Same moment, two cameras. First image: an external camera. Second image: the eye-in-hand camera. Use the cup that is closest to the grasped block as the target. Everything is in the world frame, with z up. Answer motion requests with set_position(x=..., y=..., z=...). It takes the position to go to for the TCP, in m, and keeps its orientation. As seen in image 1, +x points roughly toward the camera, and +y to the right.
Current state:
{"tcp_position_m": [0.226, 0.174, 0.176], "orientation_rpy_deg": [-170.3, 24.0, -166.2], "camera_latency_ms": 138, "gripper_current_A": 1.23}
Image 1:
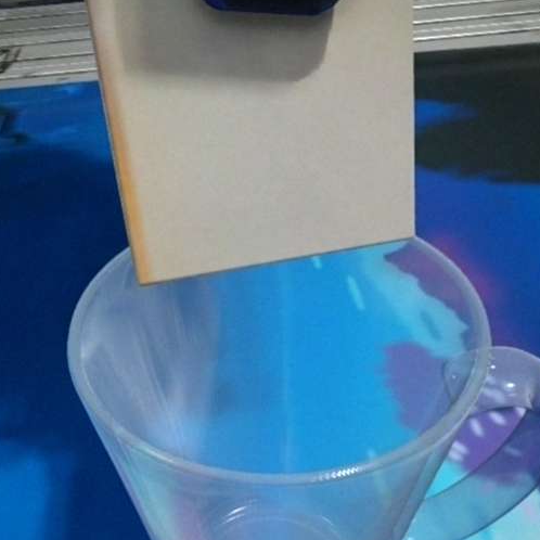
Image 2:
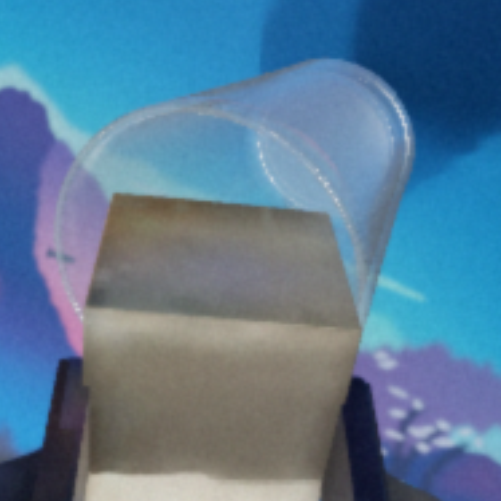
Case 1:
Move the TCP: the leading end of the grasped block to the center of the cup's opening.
set_position(x=0.234, y=0.179, z=0.163)
